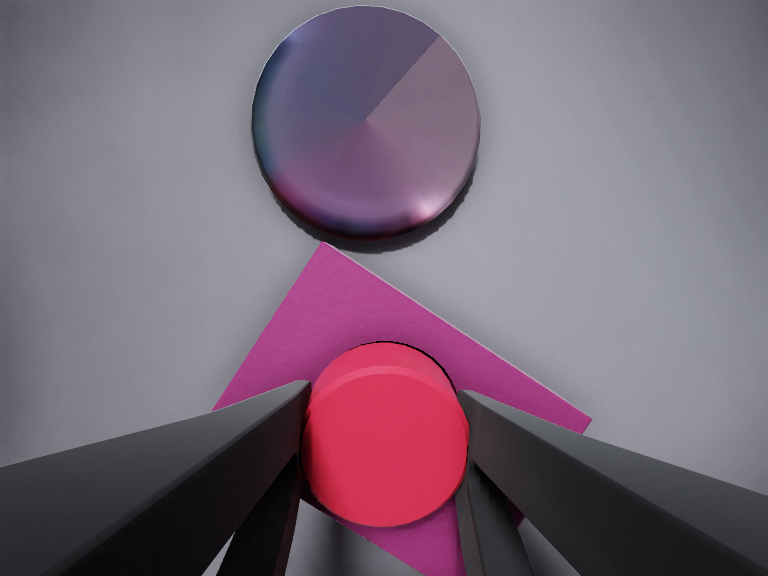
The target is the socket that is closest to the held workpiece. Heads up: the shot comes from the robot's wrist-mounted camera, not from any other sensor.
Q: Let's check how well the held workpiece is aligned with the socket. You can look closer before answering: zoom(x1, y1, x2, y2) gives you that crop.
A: zoom(210, 230, 540, 560)
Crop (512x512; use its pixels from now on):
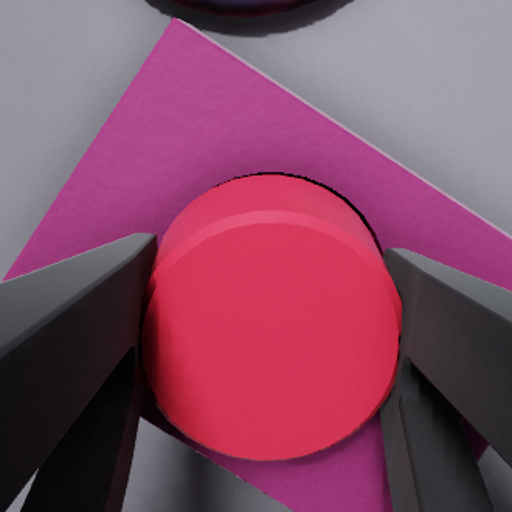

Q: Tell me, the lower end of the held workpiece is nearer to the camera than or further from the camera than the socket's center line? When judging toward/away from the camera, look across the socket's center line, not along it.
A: nearer

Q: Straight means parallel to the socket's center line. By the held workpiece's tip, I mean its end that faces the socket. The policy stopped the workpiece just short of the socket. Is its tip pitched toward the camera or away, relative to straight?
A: Its tip is pitched toward the camera.

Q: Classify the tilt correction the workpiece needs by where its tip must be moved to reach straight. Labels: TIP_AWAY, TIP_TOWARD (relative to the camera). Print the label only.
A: TIP_AWAY
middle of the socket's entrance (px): [270, 289]
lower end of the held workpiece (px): [267, 285]
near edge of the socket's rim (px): [262, 172]
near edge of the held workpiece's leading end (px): [259, 174]
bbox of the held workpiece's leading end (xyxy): [152, 175, 382, 390]
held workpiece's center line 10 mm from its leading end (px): [269, 325]
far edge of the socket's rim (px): [278, 404]
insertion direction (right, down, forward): [-0.03, -0.06, 1.00]
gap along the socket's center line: 3.3 mm
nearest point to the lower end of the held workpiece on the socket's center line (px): [271, 298]
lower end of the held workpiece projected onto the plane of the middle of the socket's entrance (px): [267, 277]
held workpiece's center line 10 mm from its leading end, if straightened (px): [269, 317]
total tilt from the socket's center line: 5.9°
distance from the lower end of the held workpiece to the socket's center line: 1.8 mm
